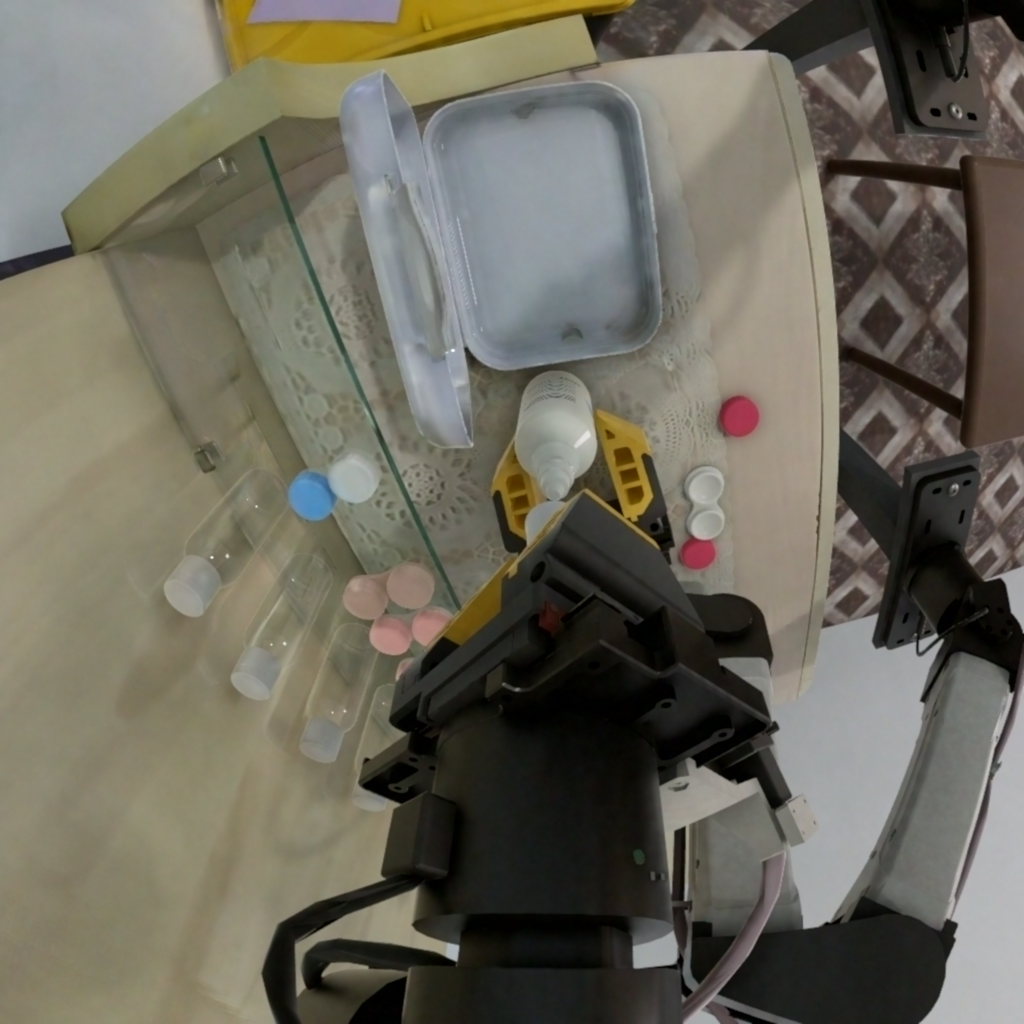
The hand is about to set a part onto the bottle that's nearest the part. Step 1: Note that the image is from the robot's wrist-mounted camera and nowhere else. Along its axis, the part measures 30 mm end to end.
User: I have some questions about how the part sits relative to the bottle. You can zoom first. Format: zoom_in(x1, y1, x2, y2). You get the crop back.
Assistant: zoom_in(490, 460, 590, 560)
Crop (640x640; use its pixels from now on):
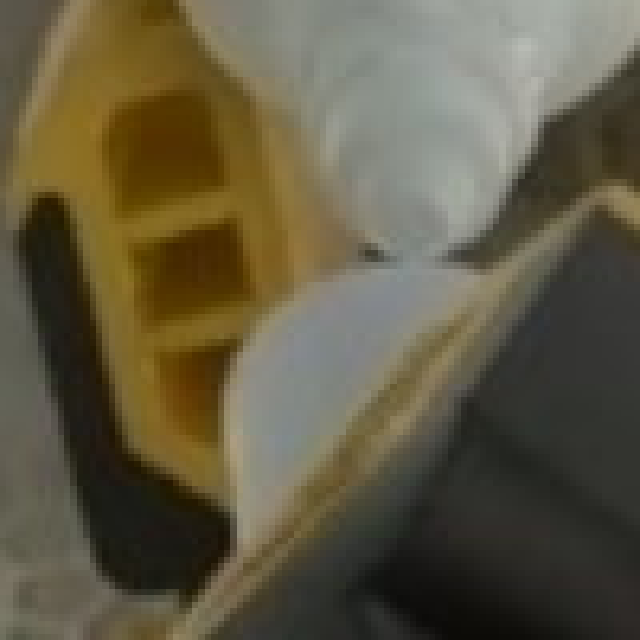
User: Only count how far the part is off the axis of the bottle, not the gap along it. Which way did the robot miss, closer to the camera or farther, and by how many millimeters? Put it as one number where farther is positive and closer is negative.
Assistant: +2.5 mm
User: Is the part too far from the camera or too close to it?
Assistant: Too far from the camera, by 2.5 mm.
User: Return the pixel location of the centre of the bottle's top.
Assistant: (415, 228)
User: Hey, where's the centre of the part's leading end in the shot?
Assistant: (410, 413)
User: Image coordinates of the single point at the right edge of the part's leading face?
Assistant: (596, 411)
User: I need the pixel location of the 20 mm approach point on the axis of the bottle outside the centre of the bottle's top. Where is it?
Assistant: (416, 386)
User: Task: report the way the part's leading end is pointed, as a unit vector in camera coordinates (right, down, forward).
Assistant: [0.05, -0.55, 0.83]
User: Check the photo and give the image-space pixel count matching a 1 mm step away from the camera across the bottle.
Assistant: 12.0
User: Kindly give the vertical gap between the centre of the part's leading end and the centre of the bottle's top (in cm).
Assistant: 1.94 cm
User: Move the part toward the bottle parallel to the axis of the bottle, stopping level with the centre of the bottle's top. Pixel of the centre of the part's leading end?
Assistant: (410, 258)
